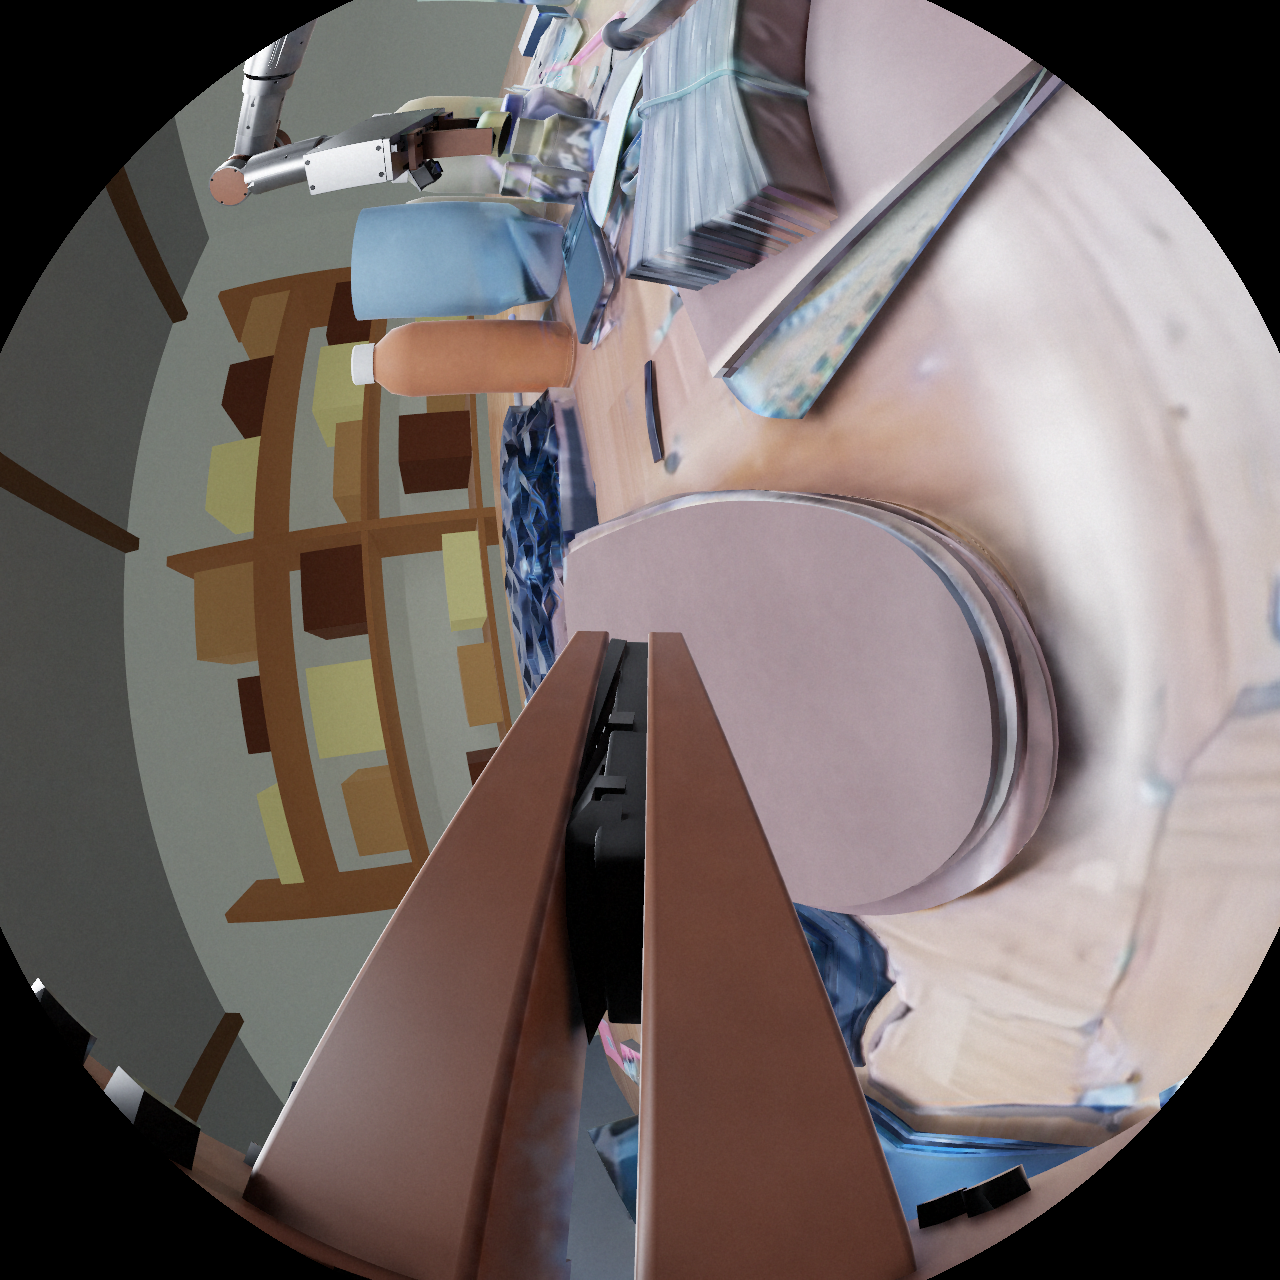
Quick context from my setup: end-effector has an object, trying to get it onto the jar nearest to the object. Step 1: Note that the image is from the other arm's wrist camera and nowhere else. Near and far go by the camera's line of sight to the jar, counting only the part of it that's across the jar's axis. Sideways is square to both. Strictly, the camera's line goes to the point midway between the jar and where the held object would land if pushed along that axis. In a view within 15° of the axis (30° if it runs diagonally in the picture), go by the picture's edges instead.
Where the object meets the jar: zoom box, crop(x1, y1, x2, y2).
crop(470, 80, 570, 180)
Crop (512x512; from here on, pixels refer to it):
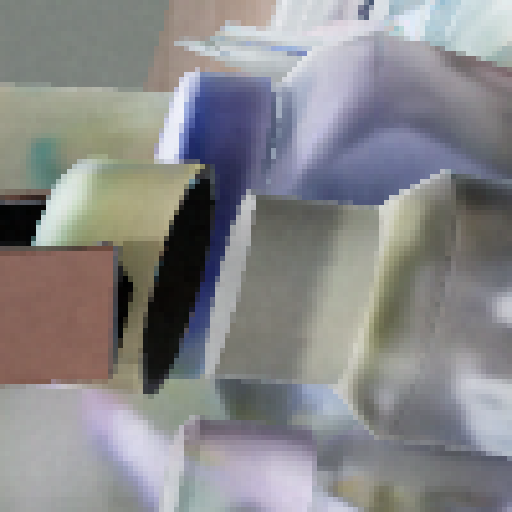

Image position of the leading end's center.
(178, 280)

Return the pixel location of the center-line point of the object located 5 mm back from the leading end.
(151, 277)

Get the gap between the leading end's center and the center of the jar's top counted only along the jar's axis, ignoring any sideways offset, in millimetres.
7 mm

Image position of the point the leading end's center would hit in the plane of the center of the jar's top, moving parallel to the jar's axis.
(220, 283)

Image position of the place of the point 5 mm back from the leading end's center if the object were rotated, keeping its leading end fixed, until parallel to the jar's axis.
(150, 278)

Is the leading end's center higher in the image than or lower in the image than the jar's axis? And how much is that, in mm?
0 mm

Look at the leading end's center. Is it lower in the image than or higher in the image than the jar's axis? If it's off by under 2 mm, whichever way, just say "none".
none

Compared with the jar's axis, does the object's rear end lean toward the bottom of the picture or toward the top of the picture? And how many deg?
up, 2°

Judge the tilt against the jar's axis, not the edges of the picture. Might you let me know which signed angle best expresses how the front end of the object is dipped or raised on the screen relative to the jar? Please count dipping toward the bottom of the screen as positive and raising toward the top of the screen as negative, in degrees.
+2°

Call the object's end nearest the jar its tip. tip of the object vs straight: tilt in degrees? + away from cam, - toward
-15°

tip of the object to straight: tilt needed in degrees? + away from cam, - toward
+15°
